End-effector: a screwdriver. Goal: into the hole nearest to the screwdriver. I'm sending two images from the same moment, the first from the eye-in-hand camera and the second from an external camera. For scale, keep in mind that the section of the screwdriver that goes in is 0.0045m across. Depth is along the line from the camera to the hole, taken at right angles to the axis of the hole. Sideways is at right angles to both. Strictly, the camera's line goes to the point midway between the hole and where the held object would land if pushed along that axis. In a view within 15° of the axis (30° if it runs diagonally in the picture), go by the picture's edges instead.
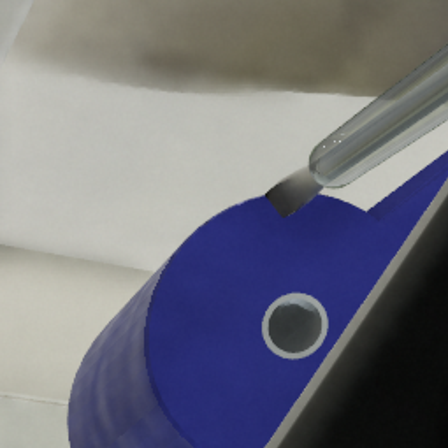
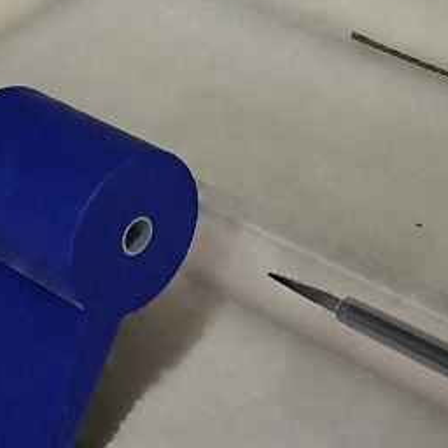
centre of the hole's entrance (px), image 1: [295, 325]
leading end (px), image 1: [275, 204]
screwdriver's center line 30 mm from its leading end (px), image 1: [404, 113]
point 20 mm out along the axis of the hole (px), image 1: [364, 269]
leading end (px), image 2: [273, 274]
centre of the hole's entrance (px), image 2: [137, 236]
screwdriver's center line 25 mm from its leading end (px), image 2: [400, 336]
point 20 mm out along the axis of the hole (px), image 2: [230, 285]
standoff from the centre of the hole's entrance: 20.0 mm
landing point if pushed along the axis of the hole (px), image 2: [181, 227]
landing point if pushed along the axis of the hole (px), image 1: [213, 266]

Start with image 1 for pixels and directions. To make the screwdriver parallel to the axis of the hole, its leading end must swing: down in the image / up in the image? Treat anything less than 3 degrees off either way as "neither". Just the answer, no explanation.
down

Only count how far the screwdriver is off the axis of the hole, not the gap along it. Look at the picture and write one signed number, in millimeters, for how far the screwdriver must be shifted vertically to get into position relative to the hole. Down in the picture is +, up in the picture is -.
+4.1 mm

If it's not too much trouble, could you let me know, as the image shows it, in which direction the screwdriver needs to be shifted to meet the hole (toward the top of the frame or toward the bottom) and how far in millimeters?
Toward the bottom of the frame, 4.1 mm

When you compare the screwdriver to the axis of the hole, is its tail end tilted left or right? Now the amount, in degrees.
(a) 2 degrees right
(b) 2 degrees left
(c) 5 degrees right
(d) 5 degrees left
a

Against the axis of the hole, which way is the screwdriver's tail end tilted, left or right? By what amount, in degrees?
right, 2 degrees

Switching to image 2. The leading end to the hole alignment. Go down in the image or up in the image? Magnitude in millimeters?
down, 4.4 mm

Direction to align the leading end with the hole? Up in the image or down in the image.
down

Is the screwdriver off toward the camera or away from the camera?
away from the camera
